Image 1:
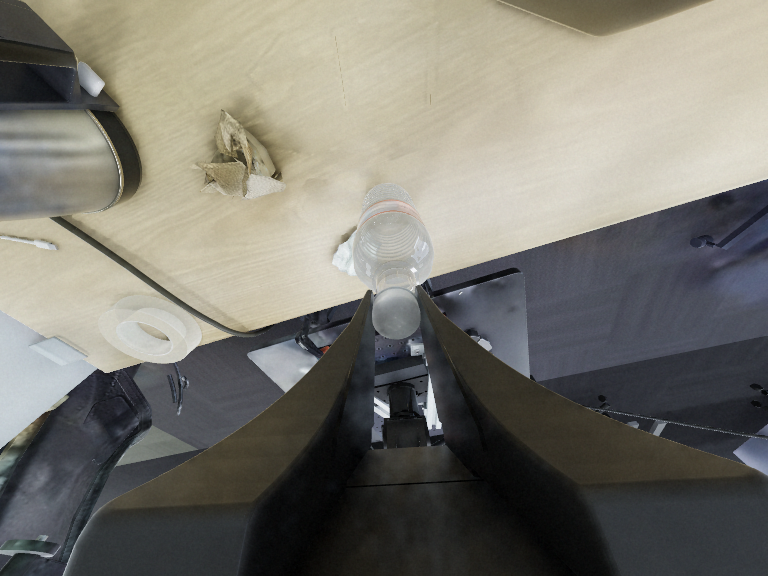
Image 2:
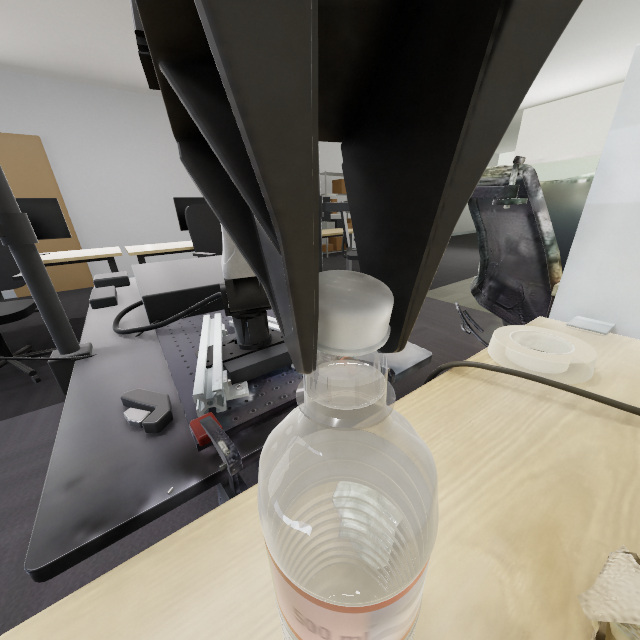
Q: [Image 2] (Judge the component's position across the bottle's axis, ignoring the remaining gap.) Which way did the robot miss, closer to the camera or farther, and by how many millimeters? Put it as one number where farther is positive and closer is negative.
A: +6.0 mm

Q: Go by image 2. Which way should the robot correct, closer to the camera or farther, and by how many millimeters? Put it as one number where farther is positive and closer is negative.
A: -6.0 mm

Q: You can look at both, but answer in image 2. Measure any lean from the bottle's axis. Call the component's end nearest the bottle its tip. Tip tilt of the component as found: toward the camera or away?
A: As found, the tip is tilted 13° away from the camera.

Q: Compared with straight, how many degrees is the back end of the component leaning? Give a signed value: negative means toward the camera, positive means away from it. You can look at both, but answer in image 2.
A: -13°

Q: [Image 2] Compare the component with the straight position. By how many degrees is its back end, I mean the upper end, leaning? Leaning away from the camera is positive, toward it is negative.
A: -13°

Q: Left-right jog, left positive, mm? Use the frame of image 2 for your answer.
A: -0.8 mm

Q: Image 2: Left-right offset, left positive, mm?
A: 0.8 mm

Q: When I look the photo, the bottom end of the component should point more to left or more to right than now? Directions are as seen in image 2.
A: right

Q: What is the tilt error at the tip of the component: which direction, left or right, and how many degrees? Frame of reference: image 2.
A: Left, 6°
